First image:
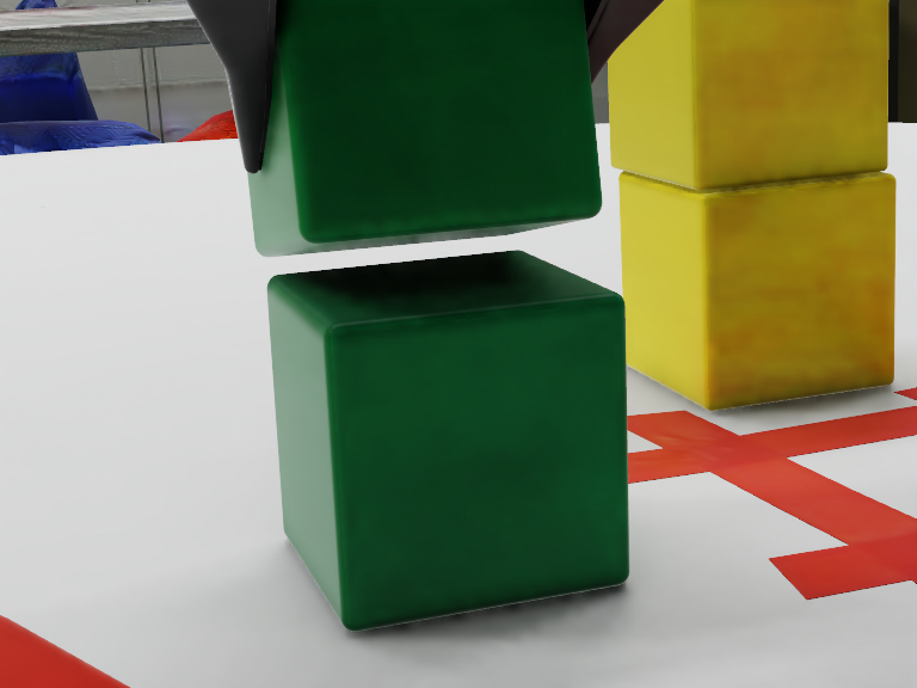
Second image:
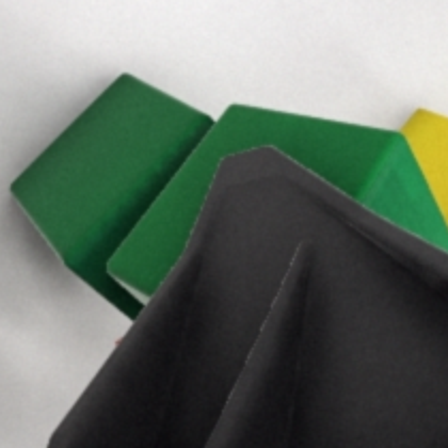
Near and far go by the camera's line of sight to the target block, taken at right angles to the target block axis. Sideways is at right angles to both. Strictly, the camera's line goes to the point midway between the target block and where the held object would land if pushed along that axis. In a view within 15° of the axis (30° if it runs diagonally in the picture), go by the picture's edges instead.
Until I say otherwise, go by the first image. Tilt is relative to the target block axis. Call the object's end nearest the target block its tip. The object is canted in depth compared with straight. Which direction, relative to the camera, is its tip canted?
Toward the camera

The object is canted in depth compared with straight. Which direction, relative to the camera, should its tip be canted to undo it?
Away from the camera

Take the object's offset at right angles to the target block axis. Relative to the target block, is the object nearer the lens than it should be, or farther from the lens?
Farther

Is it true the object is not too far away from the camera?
No

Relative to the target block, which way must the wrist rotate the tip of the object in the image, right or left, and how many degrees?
Left, 3 degrees

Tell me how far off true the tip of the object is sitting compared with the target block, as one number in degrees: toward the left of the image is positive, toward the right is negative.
-3°

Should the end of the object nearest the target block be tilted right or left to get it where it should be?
left

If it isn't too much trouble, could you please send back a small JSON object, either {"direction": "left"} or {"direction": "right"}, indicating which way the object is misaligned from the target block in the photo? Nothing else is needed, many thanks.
{"direction": "left"}

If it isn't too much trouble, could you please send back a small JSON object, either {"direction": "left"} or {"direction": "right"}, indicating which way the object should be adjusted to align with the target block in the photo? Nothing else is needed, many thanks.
{"direction": "right"}

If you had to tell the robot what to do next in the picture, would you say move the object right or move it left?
I'd say move it right.
